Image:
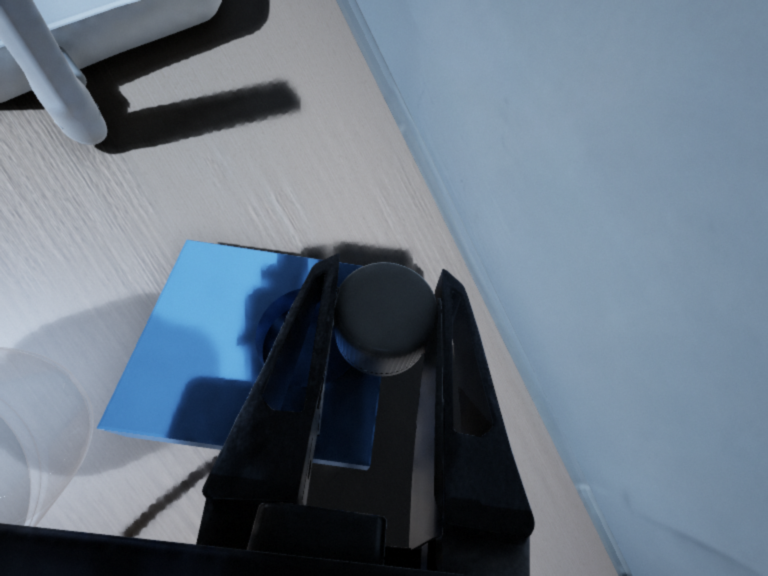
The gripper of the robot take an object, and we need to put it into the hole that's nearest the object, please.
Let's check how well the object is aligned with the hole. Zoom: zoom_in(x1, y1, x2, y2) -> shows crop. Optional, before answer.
zoom_in(210, 146, 640, 576)
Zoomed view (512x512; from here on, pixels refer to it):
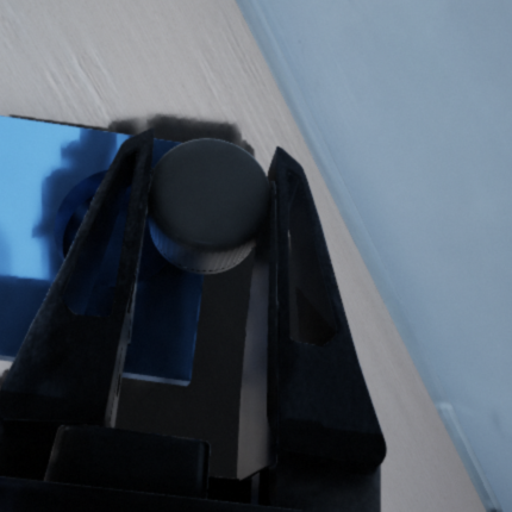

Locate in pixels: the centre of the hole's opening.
(119, 223)

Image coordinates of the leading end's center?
(204, 220)

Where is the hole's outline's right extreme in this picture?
(182, 222)

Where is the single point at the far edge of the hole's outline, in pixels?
(122, 168)

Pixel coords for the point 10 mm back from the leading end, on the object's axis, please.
(207, 205)

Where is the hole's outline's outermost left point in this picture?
(54, 223)

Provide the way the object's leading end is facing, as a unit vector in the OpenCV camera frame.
[-0.08, 0.48, 0.88]

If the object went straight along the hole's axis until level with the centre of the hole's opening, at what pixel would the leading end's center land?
(203, 223)

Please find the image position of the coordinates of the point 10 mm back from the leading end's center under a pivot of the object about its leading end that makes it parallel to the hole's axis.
(207, 204)

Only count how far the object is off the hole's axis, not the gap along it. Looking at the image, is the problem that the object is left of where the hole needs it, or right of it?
It's right of it.

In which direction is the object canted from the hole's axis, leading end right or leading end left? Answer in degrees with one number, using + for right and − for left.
1
